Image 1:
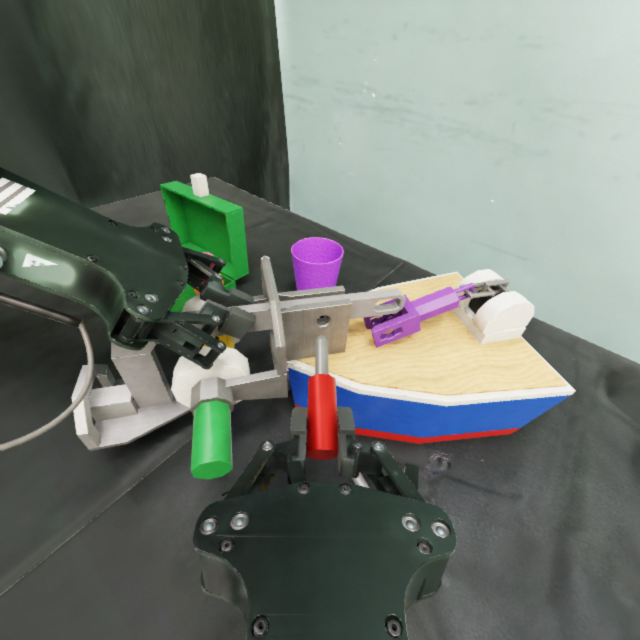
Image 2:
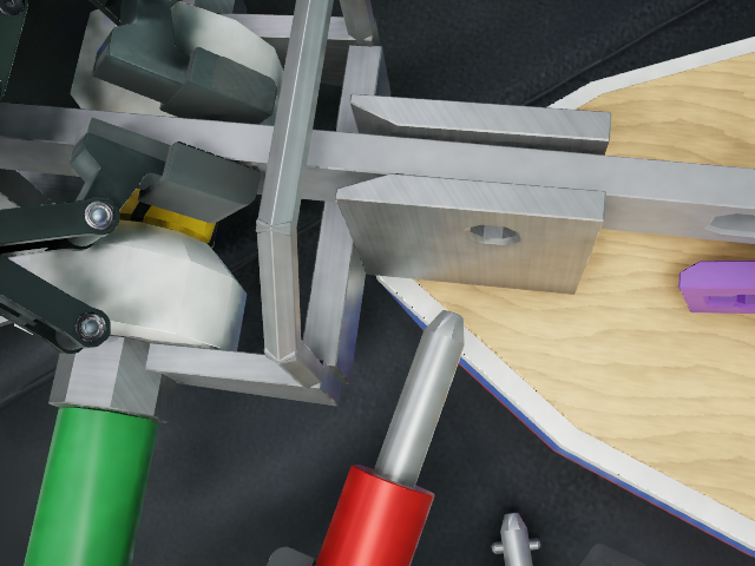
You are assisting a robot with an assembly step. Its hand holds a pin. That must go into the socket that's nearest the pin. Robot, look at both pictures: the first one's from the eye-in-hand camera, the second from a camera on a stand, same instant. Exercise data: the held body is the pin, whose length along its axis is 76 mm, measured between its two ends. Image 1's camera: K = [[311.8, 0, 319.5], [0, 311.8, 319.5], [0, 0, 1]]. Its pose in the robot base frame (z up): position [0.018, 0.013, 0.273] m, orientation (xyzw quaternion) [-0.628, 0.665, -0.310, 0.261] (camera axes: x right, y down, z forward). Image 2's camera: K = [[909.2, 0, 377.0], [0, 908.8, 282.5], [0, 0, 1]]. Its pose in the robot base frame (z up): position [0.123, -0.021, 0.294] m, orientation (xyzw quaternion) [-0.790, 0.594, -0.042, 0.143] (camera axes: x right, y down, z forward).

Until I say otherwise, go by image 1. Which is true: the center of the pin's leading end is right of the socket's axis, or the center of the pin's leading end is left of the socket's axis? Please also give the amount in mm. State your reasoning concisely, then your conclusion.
Leading end at (321, 336), socket at (323, 321)
Gap along the axis ≈ 17.4 mm
Pushed straight in, it lands at (315, 319)
Its miss has a component of 6.9 px left
Scale that way ≈ 1.41 px/mm
Offset = 6.9 / 1.41 = 4.9 mm
Answer: Left, 4.9 mm
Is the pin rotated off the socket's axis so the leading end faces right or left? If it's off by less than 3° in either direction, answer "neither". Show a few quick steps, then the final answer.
Leading end at (321, 336)
50 mm back along its center line: (321, 407)
If it were straight, that would be at (342, 400)
The difference has a component of 22.1 px left
At about 1.79 px/mm, that's 22.1 / 1.79 = 12.3 mm
Its tail end leans asin(12.3 / 50) = 14° that way, so its leading end points right
Answer: Right
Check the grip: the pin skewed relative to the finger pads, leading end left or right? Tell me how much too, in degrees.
Left, 1°
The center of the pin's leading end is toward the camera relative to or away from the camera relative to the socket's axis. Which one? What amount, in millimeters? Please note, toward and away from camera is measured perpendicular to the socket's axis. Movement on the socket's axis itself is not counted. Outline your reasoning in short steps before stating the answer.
Image 1: leading end at (321, 336), socket at (323, 321)
Image 2: leading end at (453, 313), socket at (492, 234)
Let g be the gap along the axis, d the offset away from image 1's camera, and s the offset to the right in image 1
s ≈ -4.9 mm
In image 1 it looks 9.4 mm out along the axis: 0.71 g + 0.7 d + 0.01 s = 9.4
In image 2 it looks 15.7 mm out along the axis: 0.95 g + 0.31 d - 0.1 s = 15.7
Solving: g = 17.3 mm, d = -4.1 mm
Answer: Toward, 4.1 mm
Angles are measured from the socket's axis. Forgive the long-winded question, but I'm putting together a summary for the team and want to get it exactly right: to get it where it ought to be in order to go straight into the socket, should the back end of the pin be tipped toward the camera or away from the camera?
Toward
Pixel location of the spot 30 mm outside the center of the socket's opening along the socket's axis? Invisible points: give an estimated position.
(334, 352)
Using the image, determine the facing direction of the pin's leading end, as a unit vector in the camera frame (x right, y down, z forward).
[0.00, -0.75, 0.66]
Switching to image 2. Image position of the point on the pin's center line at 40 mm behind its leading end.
(381, 513)
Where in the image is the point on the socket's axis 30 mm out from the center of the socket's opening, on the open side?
(476, 383)
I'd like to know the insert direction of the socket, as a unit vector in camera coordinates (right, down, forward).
[0.14, -0.96, 0.26]
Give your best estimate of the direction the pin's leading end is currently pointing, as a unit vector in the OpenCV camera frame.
[0.34, -0.93, 0.12]
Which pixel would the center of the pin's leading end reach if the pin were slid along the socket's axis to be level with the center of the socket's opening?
(463, 227)
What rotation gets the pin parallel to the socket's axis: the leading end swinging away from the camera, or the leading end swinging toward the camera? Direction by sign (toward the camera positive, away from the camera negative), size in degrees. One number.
-7
